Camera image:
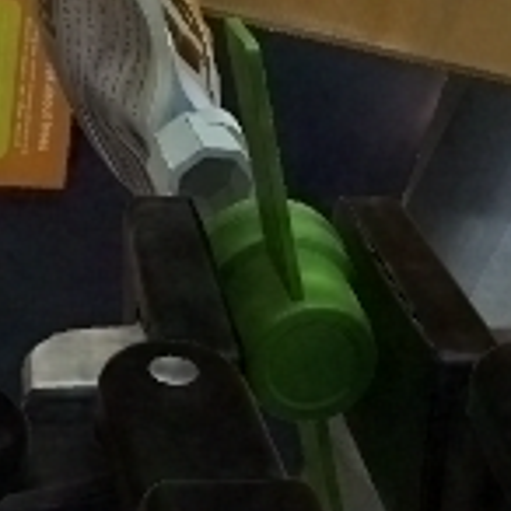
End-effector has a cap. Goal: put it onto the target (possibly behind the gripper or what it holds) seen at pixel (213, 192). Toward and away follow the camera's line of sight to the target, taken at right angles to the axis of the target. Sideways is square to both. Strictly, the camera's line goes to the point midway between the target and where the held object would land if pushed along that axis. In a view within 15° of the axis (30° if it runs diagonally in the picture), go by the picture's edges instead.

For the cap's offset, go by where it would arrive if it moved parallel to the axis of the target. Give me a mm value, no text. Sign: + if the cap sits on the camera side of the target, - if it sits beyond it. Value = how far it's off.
3.0
